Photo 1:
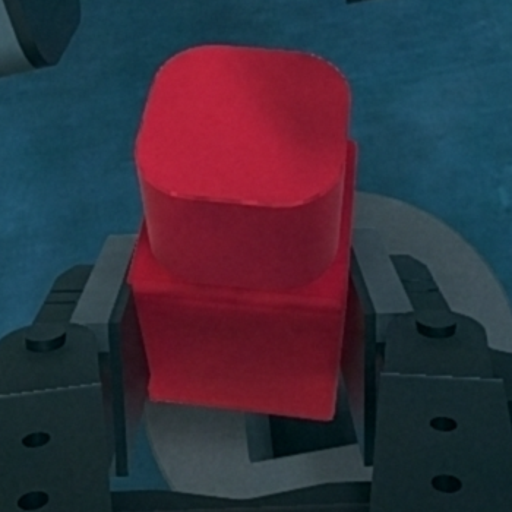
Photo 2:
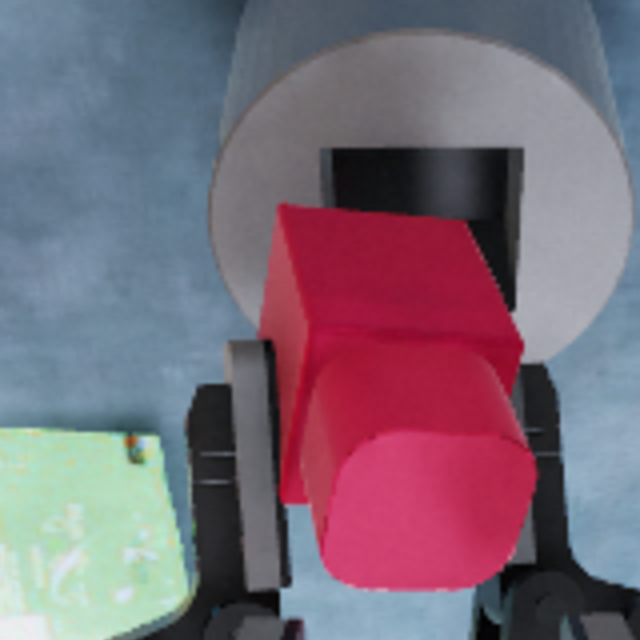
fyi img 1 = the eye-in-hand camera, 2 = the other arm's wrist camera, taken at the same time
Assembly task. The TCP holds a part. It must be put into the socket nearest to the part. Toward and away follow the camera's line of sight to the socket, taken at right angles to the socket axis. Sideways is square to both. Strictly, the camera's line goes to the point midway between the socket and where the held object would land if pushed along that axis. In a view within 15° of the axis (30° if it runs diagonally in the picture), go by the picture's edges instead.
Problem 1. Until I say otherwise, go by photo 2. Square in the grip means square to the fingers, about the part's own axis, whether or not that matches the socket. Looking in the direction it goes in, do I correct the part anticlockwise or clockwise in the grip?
anticlockwise
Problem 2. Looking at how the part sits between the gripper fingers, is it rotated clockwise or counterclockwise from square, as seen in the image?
Clockwise
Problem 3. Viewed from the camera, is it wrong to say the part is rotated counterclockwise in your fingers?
Yes
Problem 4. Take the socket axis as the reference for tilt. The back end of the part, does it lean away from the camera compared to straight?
No
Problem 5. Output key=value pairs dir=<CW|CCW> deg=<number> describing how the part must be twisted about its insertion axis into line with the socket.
dir=CCW deg=13
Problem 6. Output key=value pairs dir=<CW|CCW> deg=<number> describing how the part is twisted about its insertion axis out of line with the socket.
dir=CW deg=13
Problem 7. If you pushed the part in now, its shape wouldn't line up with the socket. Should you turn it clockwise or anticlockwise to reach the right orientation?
Turn it anticlockwise.
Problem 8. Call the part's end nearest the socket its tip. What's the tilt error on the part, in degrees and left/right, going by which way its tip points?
11° left
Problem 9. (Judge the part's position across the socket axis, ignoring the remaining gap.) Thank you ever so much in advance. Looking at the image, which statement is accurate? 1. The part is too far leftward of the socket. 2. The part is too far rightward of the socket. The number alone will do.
1
